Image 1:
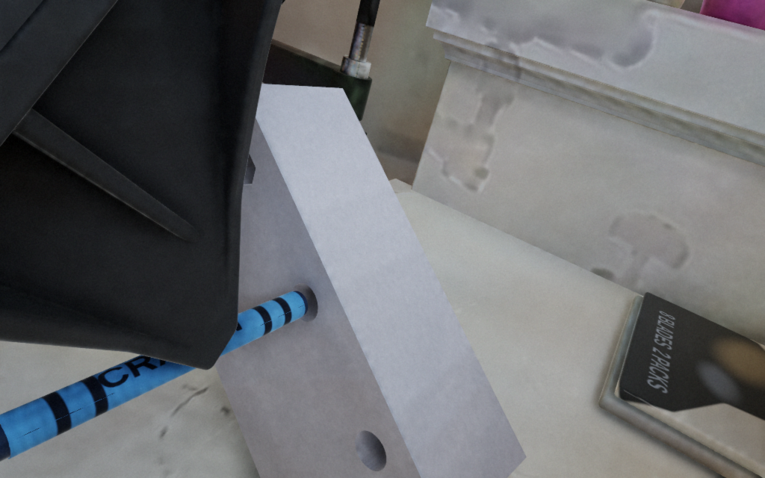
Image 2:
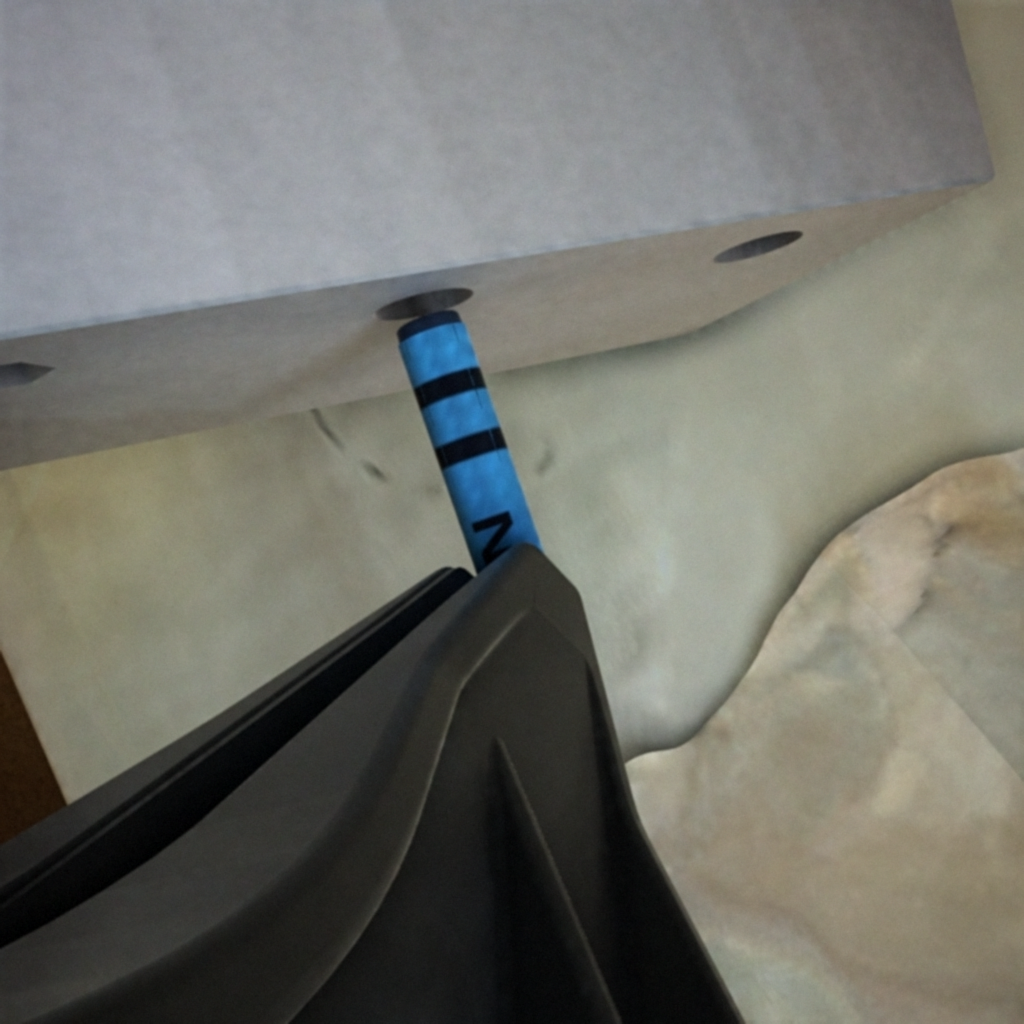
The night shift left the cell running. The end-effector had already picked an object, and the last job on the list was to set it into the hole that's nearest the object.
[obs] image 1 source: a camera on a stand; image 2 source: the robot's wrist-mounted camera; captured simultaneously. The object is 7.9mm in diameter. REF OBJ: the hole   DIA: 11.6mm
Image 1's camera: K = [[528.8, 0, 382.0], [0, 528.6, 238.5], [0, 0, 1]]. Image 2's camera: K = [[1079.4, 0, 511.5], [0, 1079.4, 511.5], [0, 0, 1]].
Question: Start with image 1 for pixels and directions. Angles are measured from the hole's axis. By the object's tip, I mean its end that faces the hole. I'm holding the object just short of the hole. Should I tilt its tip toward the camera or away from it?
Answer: Toward the camera.

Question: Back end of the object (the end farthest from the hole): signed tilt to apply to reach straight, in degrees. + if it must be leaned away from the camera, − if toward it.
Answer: 2°

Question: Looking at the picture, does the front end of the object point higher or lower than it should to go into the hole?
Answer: higher

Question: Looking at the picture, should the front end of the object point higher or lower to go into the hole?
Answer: lower
